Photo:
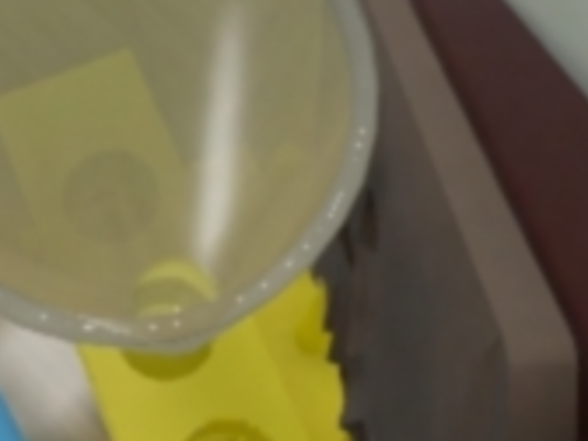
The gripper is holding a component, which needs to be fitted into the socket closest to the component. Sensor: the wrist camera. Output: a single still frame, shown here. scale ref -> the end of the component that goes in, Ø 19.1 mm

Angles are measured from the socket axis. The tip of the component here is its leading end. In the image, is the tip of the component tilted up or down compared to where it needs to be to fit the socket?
up
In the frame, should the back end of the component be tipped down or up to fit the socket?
up
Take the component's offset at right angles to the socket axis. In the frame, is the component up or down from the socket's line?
It's up from the line in the frame.
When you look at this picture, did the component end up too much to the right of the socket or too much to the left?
right
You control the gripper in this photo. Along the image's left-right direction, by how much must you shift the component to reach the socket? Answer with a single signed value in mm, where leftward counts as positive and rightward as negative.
+2 mm
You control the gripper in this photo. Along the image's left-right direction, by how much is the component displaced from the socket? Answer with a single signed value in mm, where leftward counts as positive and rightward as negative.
-2 mm
